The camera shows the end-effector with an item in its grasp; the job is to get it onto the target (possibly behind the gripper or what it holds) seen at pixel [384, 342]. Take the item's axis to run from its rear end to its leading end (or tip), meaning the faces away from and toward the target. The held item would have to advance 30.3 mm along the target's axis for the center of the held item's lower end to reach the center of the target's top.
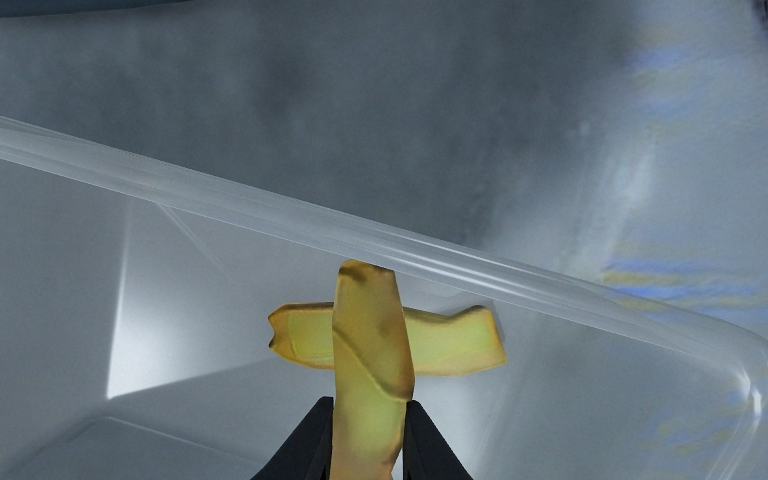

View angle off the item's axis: 42.5°
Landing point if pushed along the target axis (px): x=382, y=347
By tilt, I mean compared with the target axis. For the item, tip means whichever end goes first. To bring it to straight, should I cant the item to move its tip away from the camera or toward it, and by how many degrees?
Tip away from the camera, 5.7°
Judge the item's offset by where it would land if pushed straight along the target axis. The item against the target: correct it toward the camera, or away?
toward the camera
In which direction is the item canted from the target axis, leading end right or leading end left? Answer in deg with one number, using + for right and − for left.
-7.3
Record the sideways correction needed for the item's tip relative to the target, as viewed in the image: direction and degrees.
Right, 7.3°
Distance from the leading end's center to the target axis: 0.0019 m
